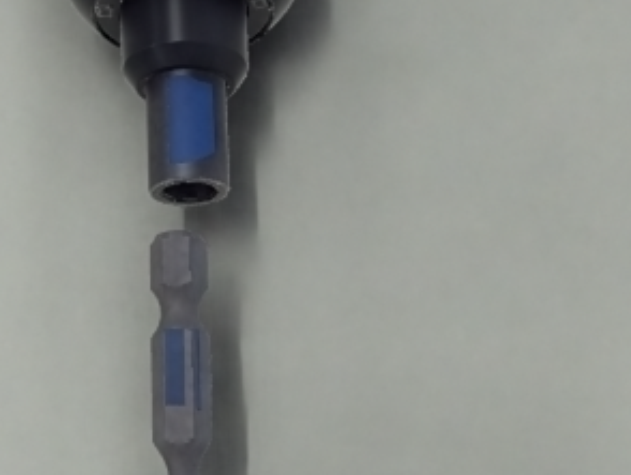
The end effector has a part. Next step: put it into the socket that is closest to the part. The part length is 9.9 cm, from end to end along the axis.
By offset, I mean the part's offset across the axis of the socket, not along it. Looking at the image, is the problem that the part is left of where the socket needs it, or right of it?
It's left of it.
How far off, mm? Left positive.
1.6 mm
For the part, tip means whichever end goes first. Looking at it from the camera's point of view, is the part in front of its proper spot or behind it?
front
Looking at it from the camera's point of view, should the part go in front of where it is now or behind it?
behind
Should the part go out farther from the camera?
Yes
